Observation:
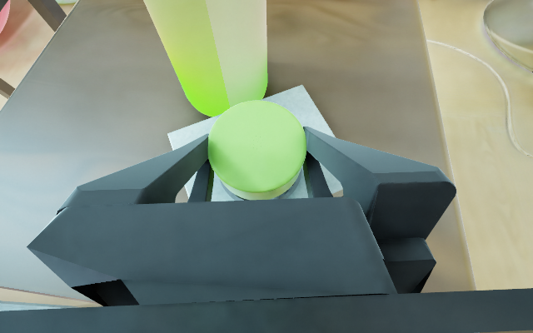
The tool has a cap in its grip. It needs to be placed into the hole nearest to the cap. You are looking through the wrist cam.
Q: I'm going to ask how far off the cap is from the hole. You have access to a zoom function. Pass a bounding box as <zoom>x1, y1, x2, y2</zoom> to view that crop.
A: <zoom>190, 100, 340, 250</zoom>
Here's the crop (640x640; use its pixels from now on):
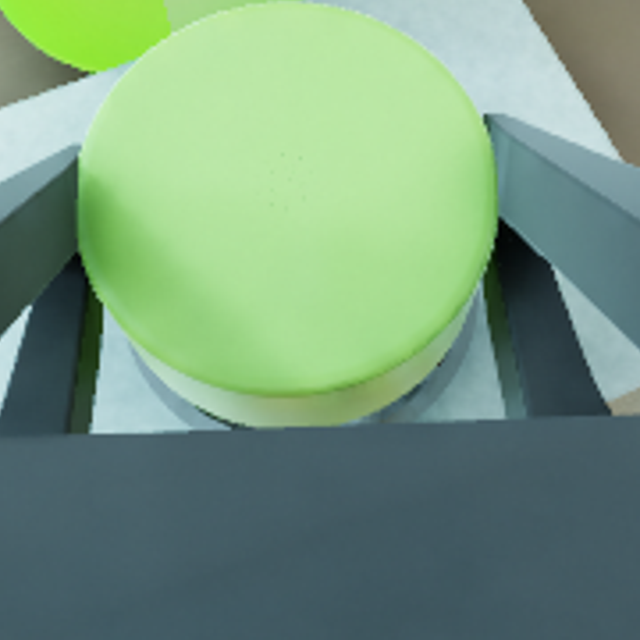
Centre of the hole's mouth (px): (299, 283)
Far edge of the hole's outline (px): (288, 143)
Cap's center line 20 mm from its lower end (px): (286, 189)

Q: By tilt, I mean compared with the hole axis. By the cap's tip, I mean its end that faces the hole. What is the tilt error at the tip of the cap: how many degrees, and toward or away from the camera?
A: 5° away from the camera

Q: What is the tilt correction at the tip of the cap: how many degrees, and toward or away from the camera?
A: 5° toward the camera
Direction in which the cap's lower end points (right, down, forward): [0.01, 0.31, 0.95]
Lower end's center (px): (293, 250)
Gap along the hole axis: 22 mm
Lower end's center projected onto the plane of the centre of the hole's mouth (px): (299, 312)
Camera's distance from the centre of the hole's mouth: 16.2 cm

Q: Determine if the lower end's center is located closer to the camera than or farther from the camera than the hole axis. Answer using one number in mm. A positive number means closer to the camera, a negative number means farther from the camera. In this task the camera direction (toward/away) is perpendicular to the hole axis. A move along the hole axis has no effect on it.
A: 5

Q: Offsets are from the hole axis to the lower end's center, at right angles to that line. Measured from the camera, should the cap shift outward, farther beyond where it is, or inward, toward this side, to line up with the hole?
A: Outward
